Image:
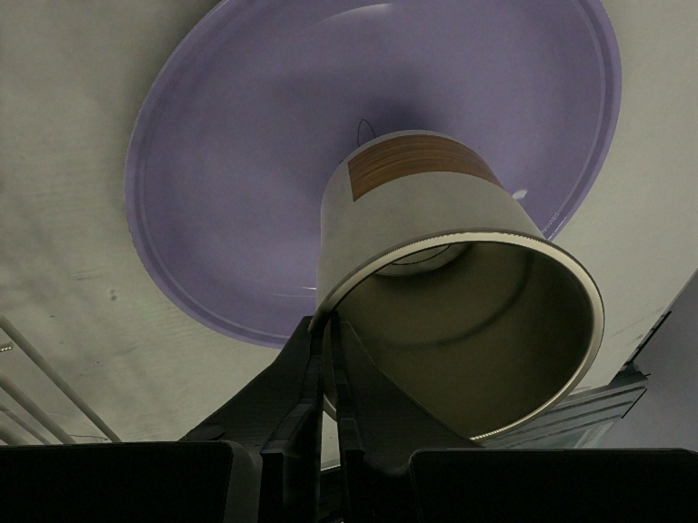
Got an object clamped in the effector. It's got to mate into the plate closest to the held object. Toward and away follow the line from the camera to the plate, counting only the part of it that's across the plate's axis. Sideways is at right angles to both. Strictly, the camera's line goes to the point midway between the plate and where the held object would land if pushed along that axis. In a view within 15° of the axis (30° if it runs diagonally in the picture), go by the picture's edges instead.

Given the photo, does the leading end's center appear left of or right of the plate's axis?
Right
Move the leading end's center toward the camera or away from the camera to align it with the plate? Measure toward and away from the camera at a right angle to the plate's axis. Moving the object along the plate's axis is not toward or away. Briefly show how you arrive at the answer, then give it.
Leading end at [406, 210], plate at [390, 204]
Gap along the axis ≈ 9.0 mm
Pushed straight in, it lands at [398, 195]
Its miss has a component of 4.0 px toward the camera
Scale that way ≈ 1.77 px/mm
Offset = 4.0 / 1.77 = 2.3 mm
Answer: Away
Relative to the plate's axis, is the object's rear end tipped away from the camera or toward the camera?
Toward
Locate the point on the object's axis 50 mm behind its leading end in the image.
[432, 291]
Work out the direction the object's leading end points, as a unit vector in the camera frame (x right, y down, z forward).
[-0.07, -0.57, 0.82]
